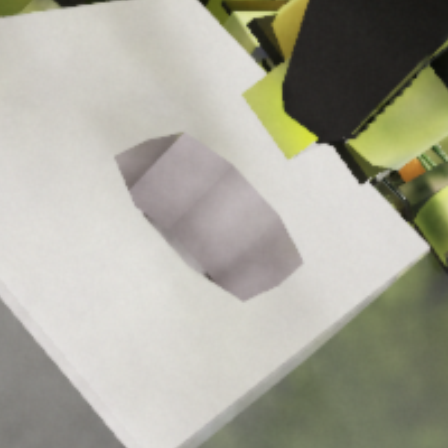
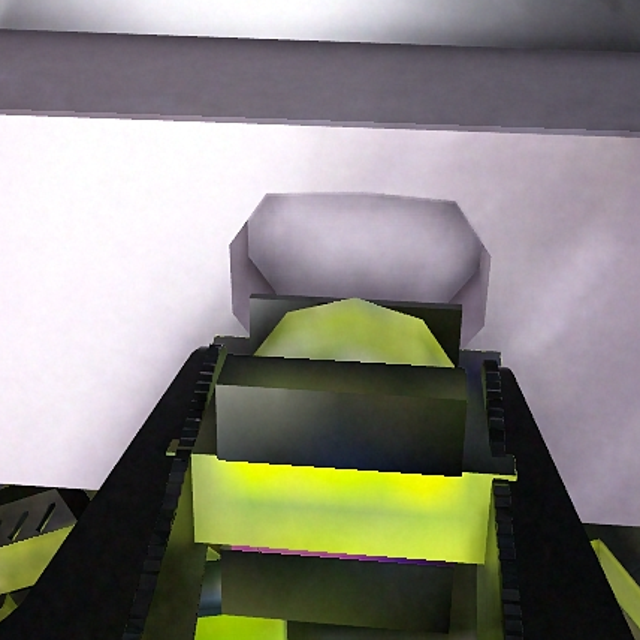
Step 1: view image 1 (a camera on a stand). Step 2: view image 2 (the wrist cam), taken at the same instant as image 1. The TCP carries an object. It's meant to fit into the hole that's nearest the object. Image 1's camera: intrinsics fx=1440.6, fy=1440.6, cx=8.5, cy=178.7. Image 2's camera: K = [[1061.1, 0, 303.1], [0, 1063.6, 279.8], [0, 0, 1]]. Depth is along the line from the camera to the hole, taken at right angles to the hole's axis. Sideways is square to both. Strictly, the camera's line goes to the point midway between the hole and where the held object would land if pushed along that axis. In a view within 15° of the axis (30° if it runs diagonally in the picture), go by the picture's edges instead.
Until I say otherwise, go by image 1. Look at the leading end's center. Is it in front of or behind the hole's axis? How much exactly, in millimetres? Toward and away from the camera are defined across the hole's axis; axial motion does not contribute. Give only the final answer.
0.6 mm in front
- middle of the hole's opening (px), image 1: (212, 211)
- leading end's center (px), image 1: (307, 110)
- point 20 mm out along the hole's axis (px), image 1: (344, 80)
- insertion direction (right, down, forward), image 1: [-0.58, 0.66, 0.48]
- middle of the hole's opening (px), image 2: (357, 285)
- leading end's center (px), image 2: (354, 382)
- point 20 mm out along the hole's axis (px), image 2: (343, 413)
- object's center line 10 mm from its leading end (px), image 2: (346, 444)
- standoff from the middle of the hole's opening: 15.3 mm
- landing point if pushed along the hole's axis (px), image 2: (364, 288)
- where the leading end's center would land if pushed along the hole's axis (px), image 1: (207, 210)
